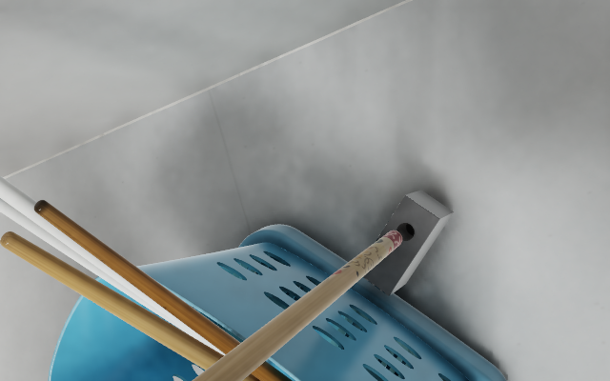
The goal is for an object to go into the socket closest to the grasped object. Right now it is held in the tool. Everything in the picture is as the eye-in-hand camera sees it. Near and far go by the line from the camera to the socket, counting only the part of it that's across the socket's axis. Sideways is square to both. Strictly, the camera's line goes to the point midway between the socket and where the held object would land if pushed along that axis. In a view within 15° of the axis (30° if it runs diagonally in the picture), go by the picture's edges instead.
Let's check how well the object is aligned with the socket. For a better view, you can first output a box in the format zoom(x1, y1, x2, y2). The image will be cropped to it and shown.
zoom(350, 180, 450, 280)
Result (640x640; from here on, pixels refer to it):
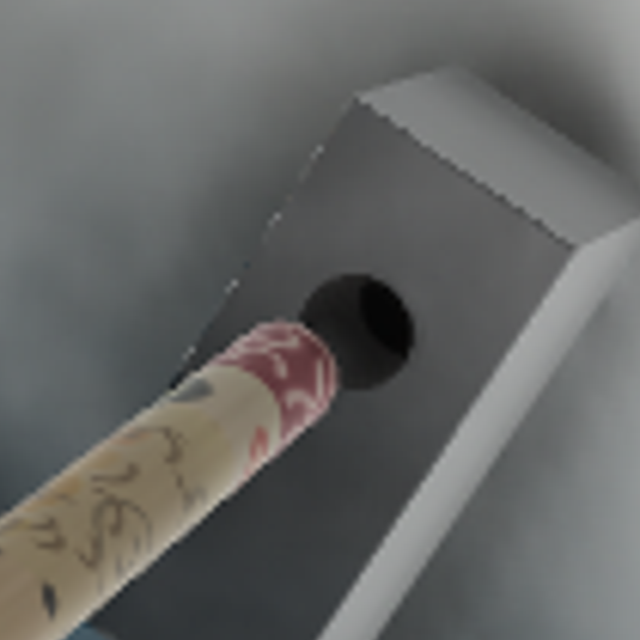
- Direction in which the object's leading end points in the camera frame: [0.38, -0.14, 0.92]
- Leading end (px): (288, 371)

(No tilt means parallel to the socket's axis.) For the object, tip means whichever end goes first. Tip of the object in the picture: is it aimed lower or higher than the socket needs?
higher
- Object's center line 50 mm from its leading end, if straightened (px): (33, 497)
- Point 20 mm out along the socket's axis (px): (275, 371)
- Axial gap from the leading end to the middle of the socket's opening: 23 mm

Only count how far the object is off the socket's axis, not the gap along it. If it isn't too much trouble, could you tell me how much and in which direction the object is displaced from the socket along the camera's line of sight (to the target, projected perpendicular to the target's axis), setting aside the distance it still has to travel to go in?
2 mm toward the camera

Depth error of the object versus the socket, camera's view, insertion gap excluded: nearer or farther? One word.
nearer
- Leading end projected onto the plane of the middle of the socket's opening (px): (380, 325)
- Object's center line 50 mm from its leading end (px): (65, 551)
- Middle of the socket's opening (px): (355, 332)
